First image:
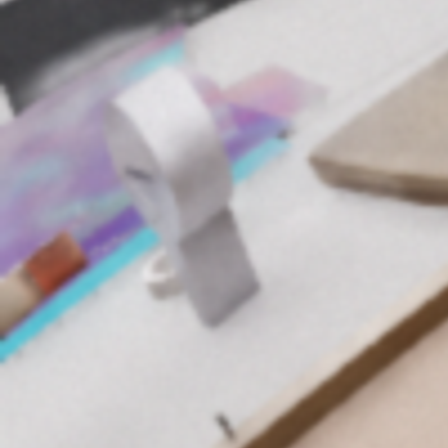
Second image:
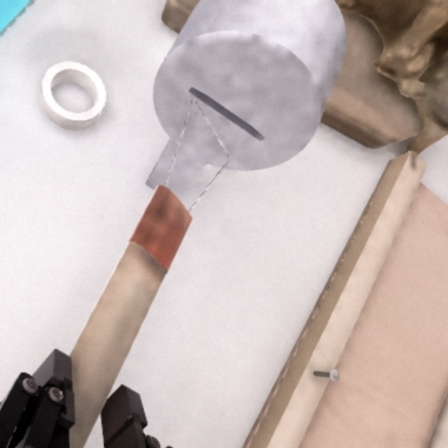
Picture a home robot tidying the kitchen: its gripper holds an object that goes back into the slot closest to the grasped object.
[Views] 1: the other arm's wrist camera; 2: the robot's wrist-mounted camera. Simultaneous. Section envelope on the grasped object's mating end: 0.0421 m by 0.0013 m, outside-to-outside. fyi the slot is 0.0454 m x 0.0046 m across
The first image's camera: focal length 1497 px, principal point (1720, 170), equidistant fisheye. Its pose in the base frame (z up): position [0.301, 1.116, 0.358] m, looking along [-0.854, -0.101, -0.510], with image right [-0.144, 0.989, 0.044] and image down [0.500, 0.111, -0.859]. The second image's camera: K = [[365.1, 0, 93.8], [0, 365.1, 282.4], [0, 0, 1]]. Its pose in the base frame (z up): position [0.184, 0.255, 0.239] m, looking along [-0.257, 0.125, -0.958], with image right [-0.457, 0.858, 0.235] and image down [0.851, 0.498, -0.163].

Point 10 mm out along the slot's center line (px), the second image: (220, 129)
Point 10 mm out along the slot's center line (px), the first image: (126, 185)
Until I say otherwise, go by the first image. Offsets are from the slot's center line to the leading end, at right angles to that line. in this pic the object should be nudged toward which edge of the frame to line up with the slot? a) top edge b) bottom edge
a
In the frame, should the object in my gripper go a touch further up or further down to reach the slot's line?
up
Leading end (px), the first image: (142, 194)
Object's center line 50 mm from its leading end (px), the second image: (174, 205)
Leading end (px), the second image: (213, 128)
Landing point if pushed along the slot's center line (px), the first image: (146, 191)
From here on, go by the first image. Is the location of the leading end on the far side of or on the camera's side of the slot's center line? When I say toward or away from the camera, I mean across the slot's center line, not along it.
Far side
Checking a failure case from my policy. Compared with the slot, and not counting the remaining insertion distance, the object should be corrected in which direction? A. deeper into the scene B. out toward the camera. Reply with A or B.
B
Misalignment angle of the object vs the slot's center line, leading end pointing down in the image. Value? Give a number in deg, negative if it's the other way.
-0.6
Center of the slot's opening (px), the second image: (227, 114)
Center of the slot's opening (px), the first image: (139, 175)
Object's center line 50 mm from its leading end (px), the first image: (75, 248)
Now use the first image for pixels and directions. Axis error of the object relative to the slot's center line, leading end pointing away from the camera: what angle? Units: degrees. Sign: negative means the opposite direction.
-0.2
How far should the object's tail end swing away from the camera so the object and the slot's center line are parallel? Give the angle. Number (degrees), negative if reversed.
-0.2
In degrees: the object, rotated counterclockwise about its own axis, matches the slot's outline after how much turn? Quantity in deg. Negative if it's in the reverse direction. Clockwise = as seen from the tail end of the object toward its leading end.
+28.7
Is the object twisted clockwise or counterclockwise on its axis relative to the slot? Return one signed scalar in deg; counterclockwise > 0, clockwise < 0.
-28.7
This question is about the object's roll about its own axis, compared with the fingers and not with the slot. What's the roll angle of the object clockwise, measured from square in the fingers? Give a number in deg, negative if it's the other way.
+17.6
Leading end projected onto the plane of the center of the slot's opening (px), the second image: (215, 124)
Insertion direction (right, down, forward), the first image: [0.14, -0.50, 0.85]
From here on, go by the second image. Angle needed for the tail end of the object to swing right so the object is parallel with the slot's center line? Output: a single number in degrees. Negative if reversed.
+0.2
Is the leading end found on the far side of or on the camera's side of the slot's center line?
Far side
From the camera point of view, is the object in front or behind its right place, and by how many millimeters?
Behind, 9.5 mm
